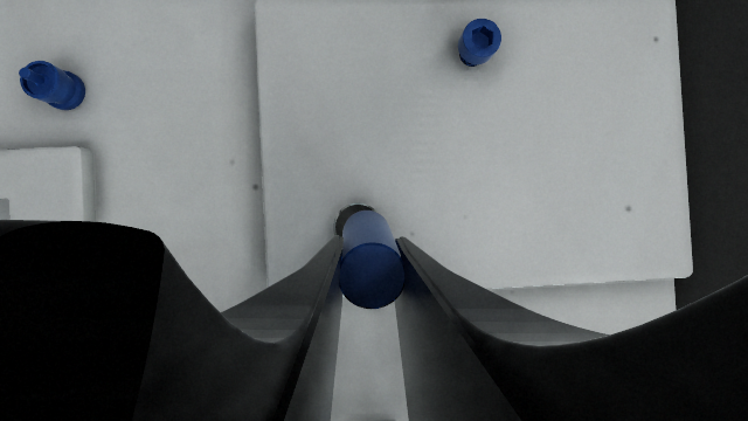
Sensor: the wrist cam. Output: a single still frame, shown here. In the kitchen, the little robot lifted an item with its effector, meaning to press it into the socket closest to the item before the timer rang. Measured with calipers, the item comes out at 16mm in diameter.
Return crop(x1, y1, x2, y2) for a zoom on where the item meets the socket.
crop(280, 160, 400, 280)
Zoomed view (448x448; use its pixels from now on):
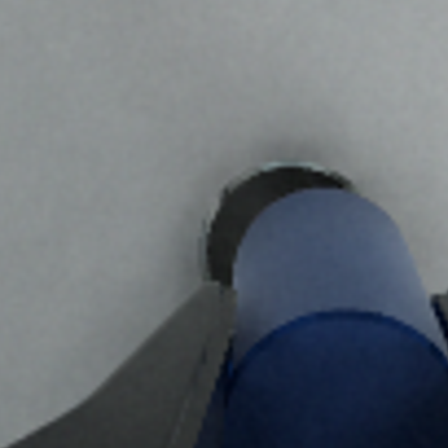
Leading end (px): (323, 274)
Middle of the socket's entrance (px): (290, 252)
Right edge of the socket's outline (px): (382, 252)
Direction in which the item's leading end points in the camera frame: [-0.04, -0.15, 0.99]
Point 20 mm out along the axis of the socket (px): (291, 255)
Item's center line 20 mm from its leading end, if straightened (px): (328, 281)
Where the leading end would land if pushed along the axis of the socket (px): (322, 273)
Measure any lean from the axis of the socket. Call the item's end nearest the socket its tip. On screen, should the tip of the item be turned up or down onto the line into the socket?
down
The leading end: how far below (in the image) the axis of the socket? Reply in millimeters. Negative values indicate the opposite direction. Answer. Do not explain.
2
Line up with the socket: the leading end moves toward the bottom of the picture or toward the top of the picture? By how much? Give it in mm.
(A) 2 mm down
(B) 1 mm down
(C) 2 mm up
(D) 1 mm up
C
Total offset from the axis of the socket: 3 mm
